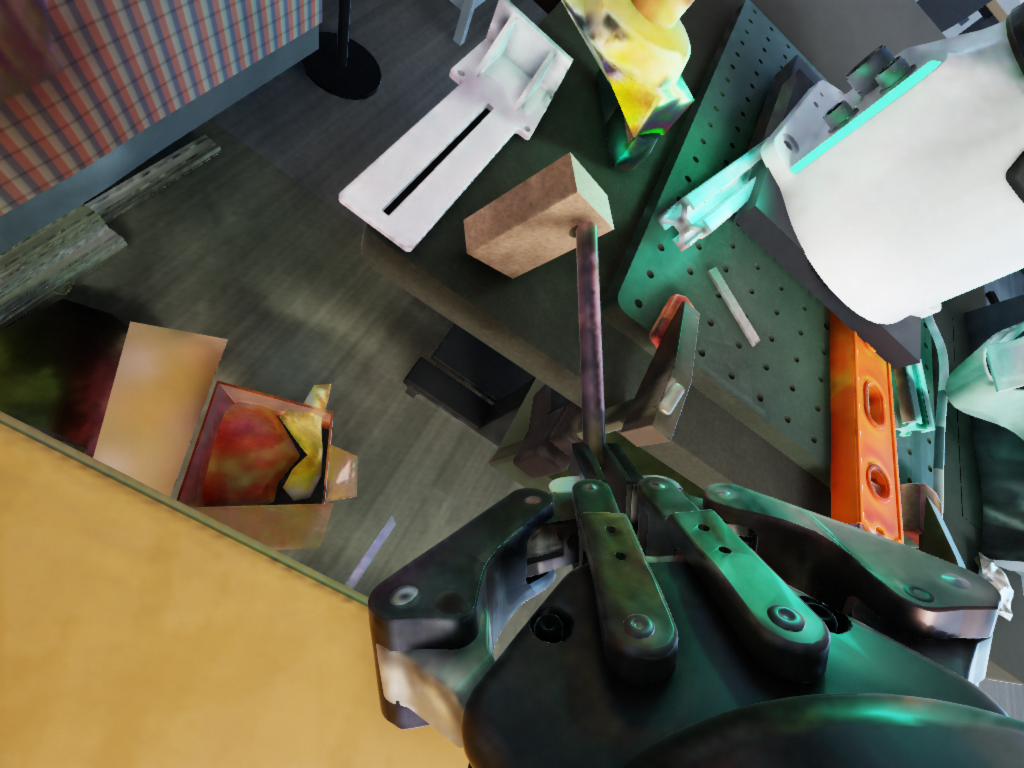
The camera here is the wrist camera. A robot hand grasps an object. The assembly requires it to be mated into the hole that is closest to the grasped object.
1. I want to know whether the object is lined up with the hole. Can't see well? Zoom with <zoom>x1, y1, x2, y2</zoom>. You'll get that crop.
<zoom>520, 160, 650, 290</zoom>
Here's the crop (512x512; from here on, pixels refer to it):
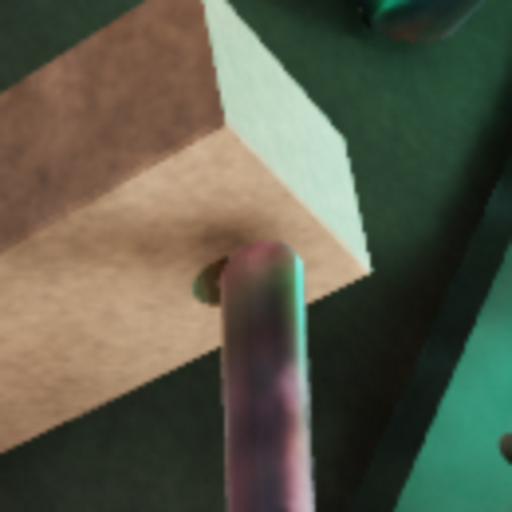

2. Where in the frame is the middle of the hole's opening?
[236, 280]

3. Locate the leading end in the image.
[261, 255]

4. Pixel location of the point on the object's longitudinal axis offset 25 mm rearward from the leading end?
[269, 469]

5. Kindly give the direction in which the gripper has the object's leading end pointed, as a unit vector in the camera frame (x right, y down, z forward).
[-0.01, -0.99, 0.13]

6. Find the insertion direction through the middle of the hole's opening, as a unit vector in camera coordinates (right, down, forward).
[-0.12, -0.96, 0.25]

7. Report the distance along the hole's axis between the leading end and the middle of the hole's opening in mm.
3.3 mm

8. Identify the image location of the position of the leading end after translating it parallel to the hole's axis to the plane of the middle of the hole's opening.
[256, 230]

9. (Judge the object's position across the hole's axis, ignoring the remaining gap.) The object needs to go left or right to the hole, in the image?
Left

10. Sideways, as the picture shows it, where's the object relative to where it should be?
Too far right

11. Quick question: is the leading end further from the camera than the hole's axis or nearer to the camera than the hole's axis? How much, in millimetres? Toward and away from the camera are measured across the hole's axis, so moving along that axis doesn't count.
nearer, 8.5 mm

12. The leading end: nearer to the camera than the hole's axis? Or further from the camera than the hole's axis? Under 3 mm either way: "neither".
nearer

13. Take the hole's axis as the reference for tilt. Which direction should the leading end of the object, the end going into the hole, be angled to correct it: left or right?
left
